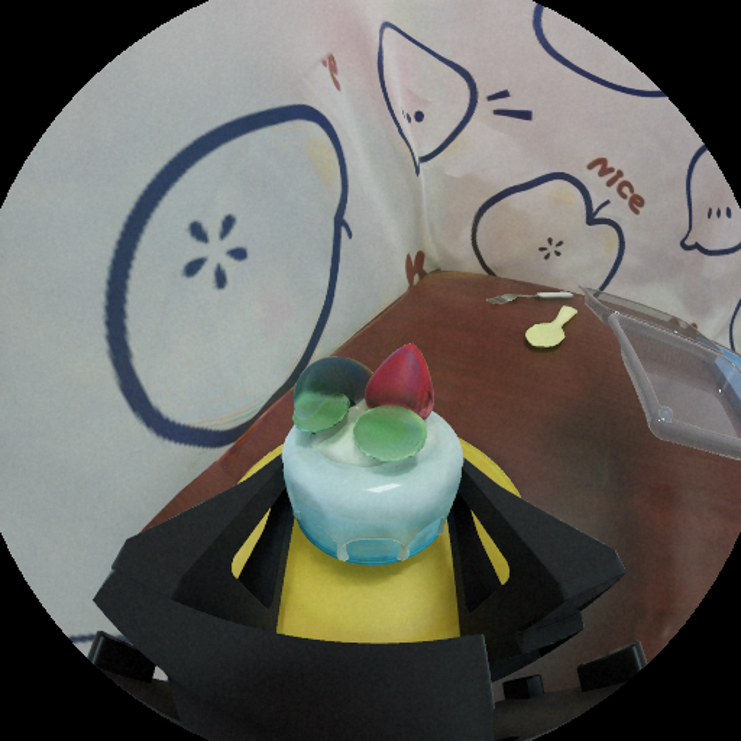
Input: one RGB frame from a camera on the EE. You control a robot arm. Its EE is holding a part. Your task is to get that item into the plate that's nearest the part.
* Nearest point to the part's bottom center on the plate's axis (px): (365, 534)
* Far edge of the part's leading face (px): (360, 452)
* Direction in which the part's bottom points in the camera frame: [-0.01, 0.92, 0.38]

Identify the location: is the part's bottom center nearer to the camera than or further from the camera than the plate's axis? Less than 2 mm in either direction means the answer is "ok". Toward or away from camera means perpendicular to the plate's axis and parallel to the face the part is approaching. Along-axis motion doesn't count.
Further

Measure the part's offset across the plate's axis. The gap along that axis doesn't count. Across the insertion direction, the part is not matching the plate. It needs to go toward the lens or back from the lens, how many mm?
Toward the lens, 16.4 mm.
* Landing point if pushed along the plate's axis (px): (372, 507)
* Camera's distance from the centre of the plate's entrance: 12.5 cm
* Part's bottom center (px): (371, 499)
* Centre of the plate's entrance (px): (367, 541)

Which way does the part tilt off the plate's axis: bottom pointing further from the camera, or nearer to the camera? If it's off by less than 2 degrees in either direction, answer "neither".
Nearer
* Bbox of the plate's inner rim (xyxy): [211, 422, 533, 707]
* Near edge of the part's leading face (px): (387, 565)

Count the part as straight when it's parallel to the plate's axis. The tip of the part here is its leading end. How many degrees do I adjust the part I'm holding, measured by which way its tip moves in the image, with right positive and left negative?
6.6°

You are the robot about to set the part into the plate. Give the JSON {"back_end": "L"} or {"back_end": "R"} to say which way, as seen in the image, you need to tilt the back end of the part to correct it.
{"back_end": "L"}
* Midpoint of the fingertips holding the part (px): (372, 461)
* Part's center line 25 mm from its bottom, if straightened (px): (366, 466)

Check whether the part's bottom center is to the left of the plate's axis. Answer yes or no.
No

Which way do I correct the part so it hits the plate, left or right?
left
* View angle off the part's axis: 41.2 degrees
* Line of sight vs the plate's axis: 20.4 degrees
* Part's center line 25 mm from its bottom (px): (372, 455)
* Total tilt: 13.5 degrees
